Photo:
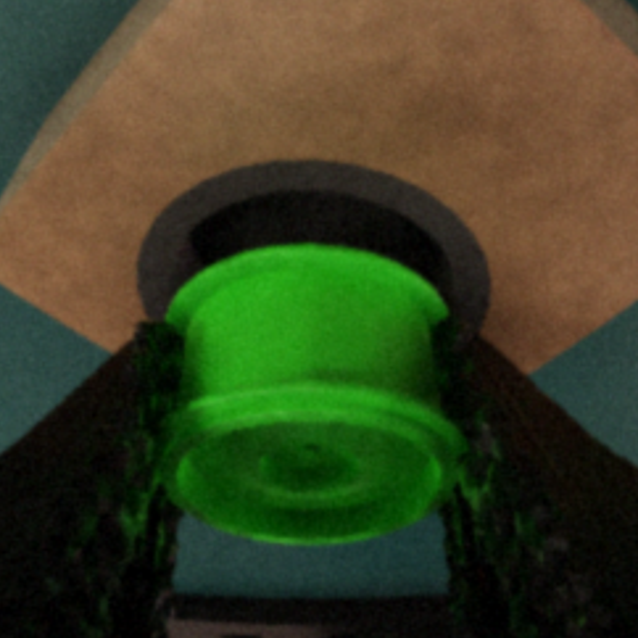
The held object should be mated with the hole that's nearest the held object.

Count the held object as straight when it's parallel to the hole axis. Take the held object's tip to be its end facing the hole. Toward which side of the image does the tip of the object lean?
Left
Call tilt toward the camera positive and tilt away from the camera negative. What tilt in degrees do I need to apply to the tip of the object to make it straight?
-3°
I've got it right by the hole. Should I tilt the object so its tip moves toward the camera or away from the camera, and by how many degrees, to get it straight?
Tip away from the camera, 3°
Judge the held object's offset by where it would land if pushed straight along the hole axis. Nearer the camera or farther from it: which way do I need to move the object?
Nearer the camera.
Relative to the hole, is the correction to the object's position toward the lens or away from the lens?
Toward the lens
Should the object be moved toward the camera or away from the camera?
toward the camera
